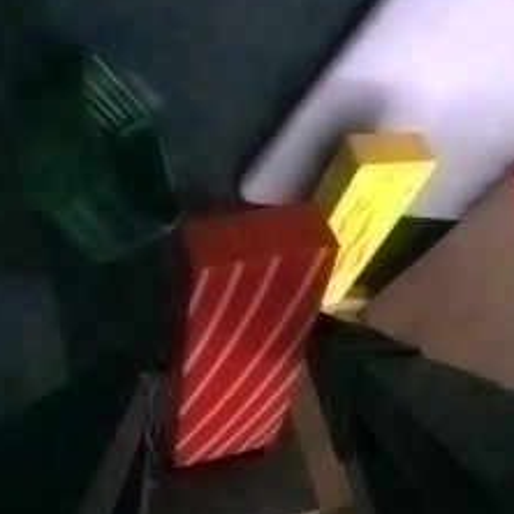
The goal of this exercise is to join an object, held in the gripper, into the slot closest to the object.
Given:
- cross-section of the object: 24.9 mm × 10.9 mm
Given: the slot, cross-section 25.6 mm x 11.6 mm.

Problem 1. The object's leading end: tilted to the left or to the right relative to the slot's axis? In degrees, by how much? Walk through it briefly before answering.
Leading end at [218, 437]
50 mm back along its center line: [242, 322]
If it were straight, that would be at [307, 340]
The difference has a component of 61.6 px to the left
At about 5.09 px/mm, that's 61.6 / 5.09 = 12.1 mm
Its back end leans asin(12.1 / 50) = 14° that way, so its leading end points to the right
Answer: 14° right
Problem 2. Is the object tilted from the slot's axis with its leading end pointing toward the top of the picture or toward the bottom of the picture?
Down
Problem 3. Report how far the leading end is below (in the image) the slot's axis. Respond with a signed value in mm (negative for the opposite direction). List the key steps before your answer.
Leading end at [218, 437], slot at [211, 442]
Gap along the axis ≈ 3.8 mm
Pushed straight in, it lands at [213, 442]
Its miss has a component of 0.4 px toward the top of the picture
Scale that way ≈ 3.77 px/mm
Offset = 0.4 / 3.77 = 0.1 mm
Answer: -0.1
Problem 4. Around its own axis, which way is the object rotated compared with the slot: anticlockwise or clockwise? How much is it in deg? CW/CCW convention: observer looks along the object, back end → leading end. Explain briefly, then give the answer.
Across its leading end, its midline runs from [168, 448] to [267, 425]
Matched to the slot, that would run from [168, 448] to [267, 425]
So it's rolled about 0°
Answer: 0°
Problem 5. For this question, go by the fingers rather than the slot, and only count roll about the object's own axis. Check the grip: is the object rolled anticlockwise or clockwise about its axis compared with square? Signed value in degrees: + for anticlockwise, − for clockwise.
14
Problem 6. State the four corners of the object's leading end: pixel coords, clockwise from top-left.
[162, 428], [260, 406], [274, 444], [174, 469]
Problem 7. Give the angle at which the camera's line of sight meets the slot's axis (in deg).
28
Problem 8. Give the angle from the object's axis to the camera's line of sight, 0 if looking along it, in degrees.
25
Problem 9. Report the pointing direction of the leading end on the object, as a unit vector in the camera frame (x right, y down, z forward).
[-0.07, 0.69, 0.72]
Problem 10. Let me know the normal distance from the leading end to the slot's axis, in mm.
0.5
